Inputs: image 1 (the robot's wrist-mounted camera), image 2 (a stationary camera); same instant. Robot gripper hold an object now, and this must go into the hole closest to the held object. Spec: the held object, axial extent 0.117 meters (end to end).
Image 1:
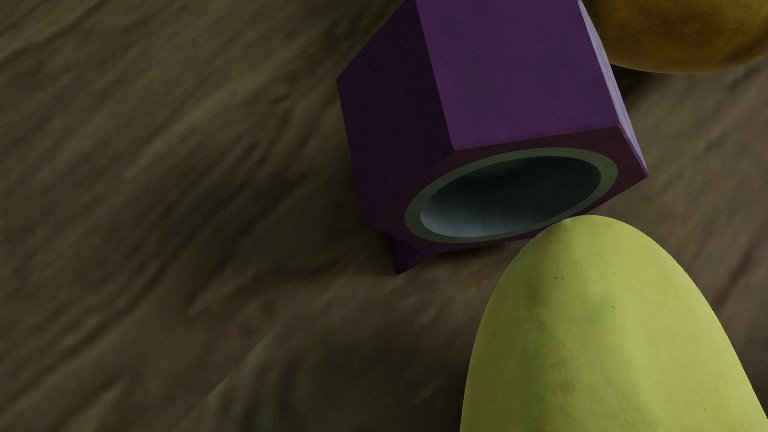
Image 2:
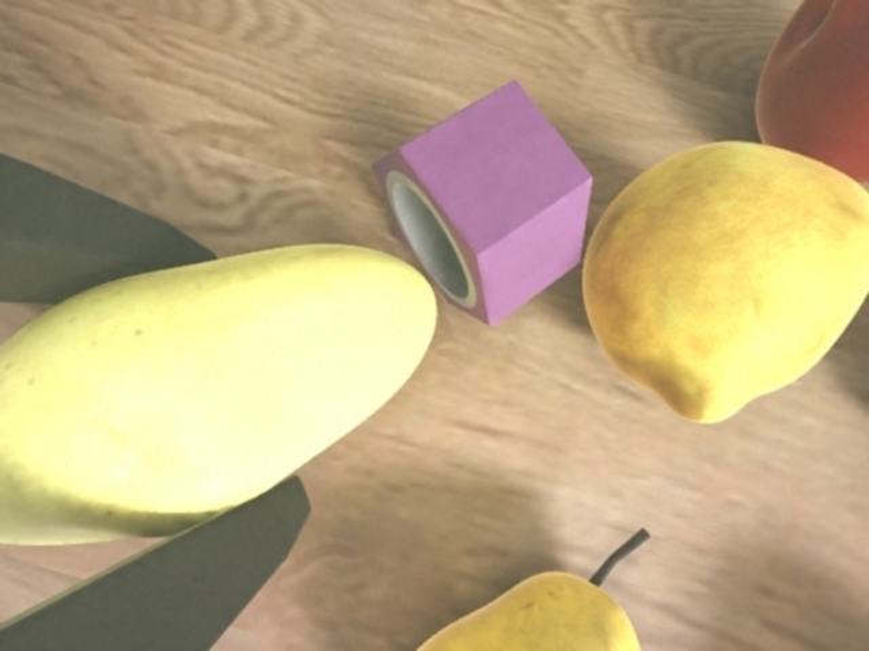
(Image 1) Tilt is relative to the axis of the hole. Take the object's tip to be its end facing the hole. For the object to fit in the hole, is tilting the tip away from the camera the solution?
No
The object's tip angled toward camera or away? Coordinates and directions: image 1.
away
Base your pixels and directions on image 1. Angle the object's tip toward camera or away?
toward
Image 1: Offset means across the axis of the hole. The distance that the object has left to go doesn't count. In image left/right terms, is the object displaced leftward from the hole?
No
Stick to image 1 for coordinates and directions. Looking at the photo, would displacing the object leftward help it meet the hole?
Yes
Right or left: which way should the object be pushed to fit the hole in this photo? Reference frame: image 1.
It should be pushed to the left.
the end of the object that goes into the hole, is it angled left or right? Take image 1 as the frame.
right
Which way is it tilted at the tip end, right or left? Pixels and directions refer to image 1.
right
